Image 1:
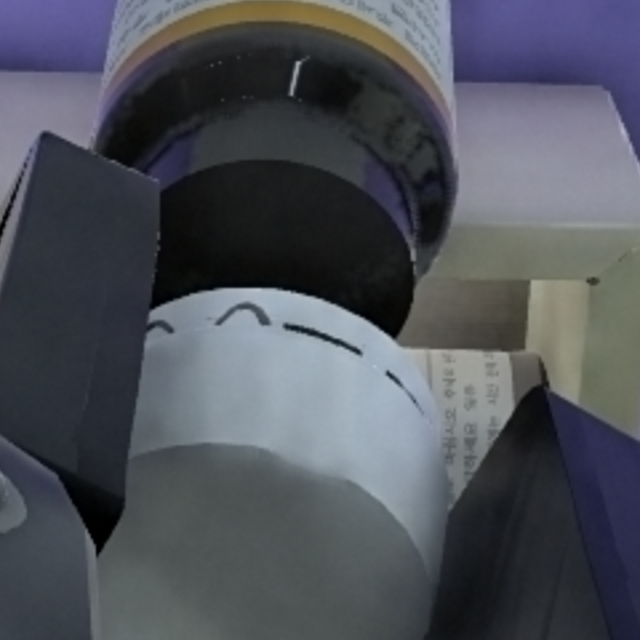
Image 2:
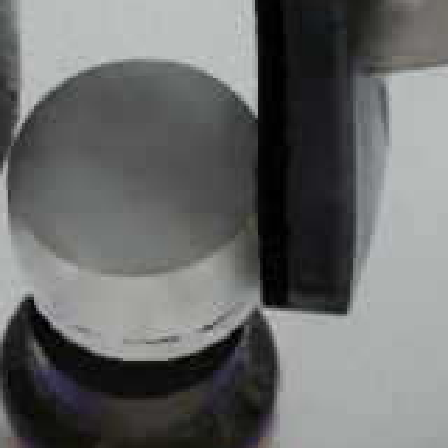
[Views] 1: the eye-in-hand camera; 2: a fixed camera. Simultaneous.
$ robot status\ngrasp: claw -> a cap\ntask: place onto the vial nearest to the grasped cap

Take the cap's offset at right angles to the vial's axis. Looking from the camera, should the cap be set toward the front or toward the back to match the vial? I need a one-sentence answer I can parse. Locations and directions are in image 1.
It should be set toward the front.
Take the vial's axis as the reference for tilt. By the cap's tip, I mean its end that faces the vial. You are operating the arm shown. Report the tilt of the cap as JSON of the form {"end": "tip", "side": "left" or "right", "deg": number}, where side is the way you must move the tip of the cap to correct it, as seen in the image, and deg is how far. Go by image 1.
{"end": "tip", "side": "left", "deg": 4}
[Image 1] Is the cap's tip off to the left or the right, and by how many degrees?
The right, 4°
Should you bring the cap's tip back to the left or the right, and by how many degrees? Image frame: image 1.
The left, 4°
